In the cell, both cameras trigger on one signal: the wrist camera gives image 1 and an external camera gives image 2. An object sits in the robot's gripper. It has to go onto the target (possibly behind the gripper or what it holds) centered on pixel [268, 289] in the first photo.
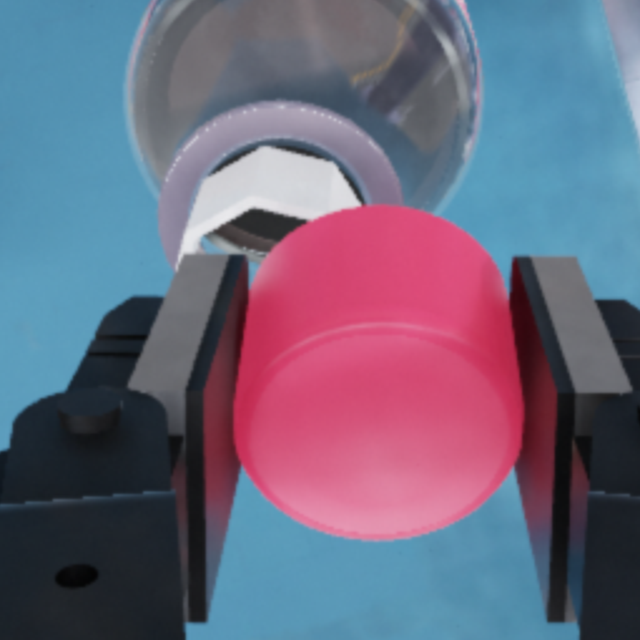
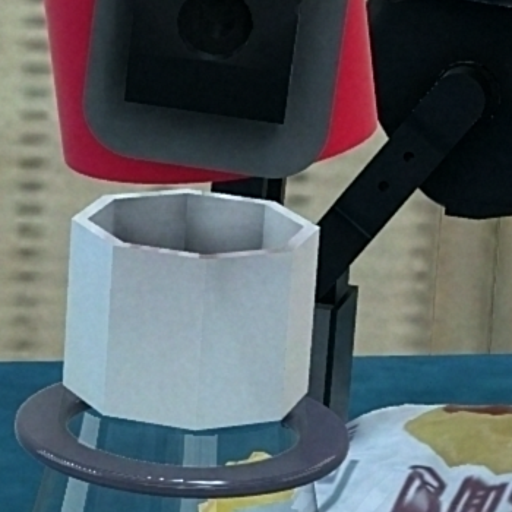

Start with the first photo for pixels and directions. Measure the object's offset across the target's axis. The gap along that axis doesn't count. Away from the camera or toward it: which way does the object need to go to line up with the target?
away

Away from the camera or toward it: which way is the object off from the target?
toward

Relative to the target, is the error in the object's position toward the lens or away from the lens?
Toward the lens

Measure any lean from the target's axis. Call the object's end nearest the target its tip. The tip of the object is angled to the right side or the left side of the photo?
It is angled to the left side.

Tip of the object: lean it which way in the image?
Right

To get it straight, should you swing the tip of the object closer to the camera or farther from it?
farther

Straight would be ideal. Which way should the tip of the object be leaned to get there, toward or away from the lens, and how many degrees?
Away from the lens, 10°

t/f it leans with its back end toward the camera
false

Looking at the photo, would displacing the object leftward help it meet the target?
Yes

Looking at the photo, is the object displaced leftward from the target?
No
